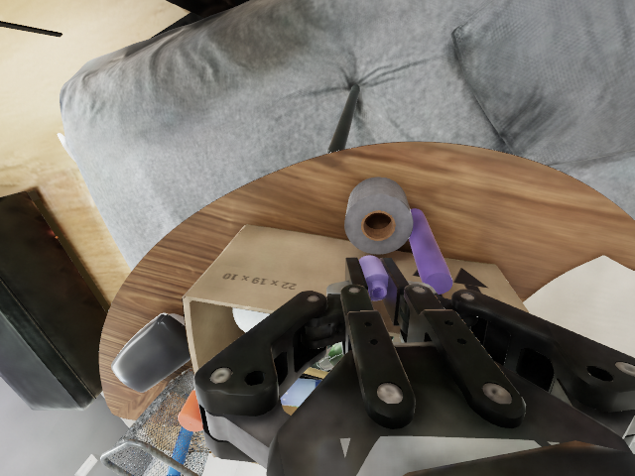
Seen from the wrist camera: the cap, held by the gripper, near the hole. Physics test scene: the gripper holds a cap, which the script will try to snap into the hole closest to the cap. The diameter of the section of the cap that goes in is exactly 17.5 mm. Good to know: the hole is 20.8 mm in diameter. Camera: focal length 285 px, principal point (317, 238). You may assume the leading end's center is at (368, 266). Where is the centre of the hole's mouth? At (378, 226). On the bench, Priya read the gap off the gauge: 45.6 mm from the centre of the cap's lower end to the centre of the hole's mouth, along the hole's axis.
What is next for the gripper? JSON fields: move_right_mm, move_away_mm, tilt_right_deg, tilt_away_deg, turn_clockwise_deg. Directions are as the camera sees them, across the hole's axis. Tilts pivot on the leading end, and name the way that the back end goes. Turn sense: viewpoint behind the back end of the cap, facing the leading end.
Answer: {"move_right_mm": 6.6, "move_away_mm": -4.1, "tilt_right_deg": -10, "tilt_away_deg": 1, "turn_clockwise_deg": 0}
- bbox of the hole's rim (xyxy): [363, 212, 392, 238]
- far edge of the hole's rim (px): (378, 238)
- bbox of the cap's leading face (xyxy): [355, 254, 381, 277]
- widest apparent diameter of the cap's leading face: 27 px
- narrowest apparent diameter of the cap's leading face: 22 px
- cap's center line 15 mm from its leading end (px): (373, 281)
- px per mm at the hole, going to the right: 1.4
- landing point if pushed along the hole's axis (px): (368, 231)
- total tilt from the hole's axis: 11°
